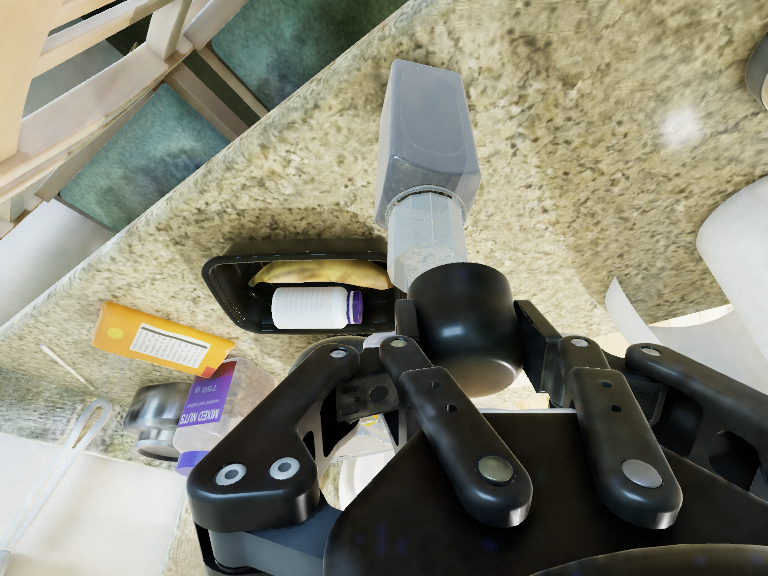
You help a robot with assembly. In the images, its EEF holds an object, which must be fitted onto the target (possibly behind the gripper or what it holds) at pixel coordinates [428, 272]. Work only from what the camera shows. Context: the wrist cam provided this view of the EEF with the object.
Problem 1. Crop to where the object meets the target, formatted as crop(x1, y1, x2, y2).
crop(360, 200, 610, 450)
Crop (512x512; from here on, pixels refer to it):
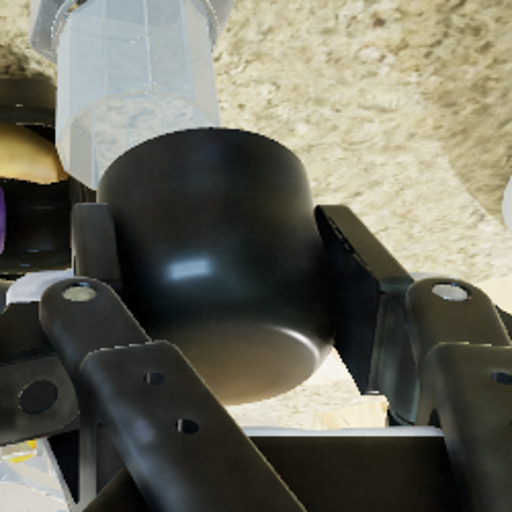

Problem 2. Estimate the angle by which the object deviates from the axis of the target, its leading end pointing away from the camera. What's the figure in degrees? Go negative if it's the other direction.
1

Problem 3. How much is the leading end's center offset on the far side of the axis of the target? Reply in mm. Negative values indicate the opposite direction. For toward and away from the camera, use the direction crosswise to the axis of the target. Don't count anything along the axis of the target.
-4

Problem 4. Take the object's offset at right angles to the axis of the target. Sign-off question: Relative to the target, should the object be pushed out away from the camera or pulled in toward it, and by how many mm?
Out away from the camera, 4 mm

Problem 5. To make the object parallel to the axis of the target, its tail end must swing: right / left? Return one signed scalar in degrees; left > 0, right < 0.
-1

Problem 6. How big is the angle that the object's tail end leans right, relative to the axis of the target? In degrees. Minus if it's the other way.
-1

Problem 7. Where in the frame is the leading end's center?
[200, 196]

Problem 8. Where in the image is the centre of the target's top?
[139, 147]

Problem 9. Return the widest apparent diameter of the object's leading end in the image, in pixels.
213

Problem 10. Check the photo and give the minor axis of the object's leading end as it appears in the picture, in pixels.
125

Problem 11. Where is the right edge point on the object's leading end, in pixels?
[308, 189]

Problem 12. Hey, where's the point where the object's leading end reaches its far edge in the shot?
[202, 253]

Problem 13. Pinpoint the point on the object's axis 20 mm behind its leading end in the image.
[208, 274]

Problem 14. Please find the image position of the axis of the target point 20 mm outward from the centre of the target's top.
[143, 215]

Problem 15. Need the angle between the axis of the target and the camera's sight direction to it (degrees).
50

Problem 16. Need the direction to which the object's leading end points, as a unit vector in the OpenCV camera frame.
[0.04, -0.79, 0.61]

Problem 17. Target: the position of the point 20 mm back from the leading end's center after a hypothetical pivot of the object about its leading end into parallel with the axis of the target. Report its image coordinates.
[209, 274]

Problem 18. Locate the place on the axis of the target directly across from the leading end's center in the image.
[143, 211]

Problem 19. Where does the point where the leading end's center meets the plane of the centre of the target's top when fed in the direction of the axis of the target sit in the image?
[193, 132]
